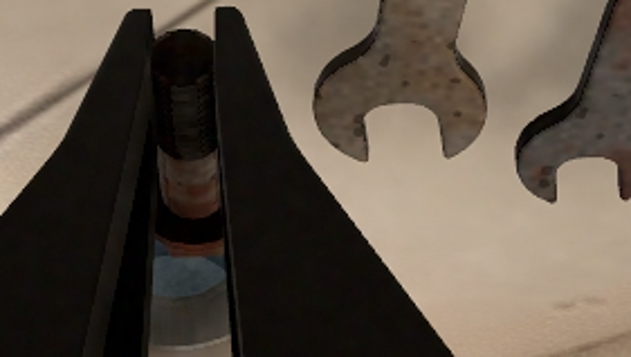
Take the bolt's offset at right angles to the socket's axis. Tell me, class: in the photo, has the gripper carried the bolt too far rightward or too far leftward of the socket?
It has carried it too far rightward.
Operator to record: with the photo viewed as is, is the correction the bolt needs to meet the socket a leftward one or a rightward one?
Leftward
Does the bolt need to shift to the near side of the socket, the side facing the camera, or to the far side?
far
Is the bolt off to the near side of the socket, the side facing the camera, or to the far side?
near
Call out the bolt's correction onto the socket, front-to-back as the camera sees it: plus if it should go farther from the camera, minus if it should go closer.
+2 mm
